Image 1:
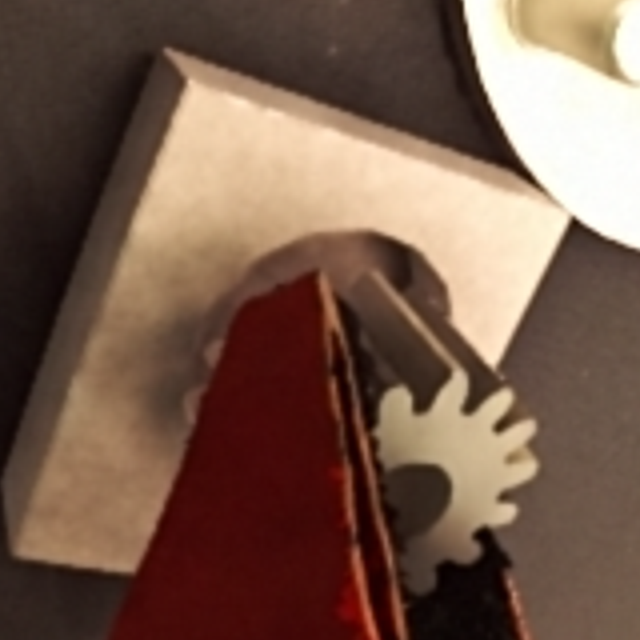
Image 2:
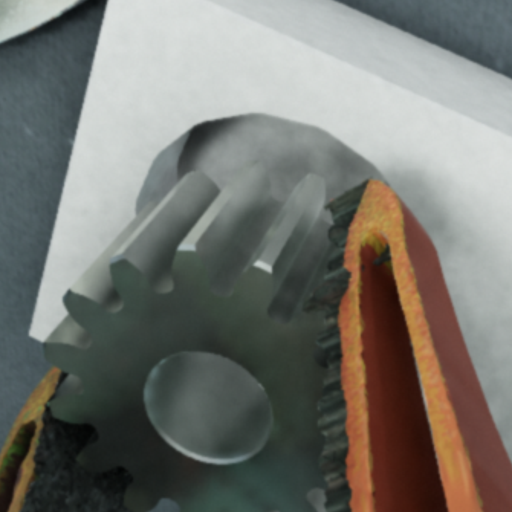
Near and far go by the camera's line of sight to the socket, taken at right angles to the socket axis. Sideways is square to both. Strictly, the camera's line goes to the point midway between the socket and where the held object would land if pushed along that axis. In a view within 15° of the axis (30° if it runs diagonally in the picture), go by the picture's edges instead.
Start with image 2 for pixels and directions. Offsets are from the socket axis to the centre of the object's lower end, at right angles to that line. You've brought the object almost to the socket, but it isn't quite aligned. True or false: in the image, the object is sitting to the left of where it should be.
False

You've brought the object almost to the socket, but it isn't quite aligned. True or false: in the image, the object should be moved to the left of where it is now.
True

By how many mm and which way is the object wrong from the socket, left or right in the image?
3 mm right

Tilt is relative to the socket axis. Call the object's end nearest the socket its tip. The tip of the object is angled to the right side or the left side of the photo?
It is angled to the left side.

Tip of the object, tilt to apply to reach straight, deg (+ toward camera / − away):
3°

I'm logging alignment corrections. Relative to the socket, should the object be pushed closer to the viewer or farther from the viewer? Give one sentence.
It should be pushed closer to the viewer.

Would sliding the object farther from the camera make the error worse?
Yes

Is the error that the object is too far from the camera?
Yes
